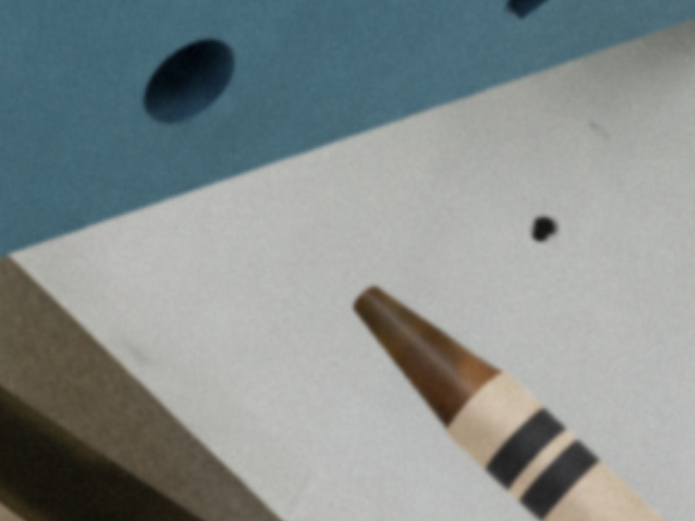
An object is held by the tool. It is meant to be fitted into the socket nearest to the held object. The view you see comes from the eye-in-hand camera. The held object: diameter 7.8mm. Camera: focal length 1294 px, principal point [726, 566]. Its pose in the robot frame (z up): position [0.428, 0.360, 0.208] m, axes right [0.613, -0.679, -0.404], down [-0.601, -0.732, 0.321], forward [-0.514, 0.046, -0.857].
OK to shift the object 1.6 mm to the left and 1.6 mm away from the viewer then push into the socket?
Not yet. That move goes the wrong way. Swing the object's back end 4 degrees to the left and 6 degrees toward the viewer, pivoting on its leading end. Move the object 1.6 mm to the right and 1.6 mm away from the viewer. Then slide it straight in.

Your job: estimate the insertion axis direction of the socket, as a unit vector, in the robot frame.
[0.00, 1.00, 0.00]

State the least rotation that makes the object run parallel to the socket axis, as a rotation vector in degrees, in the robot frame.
[-7, 0, 0]

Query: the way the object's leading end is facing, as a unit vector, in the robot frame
[0.00, 0.99, 0.13]

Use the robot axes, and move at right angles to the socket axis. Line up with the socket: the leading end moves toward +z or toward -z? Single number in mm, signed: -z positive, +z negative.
2.2

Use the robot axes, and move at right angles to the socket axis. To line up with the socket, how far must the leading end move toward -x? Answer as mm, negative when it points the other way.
-0.4
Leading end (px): [363, 296]
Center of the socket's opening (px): [190, 82]
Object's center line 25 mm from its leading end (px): [569, 490]
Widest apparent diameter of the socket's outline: 106 px
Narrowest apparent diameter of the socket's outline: 63 px
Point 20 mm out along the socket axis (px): [336, 240]
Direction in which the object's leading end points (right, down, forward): [-0.73, -0.69, -0.06]
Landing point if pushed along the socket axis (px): [169, 86]
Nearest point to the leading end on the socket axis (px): [381, 289]
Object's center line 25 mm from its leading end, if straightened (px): [552, 501]
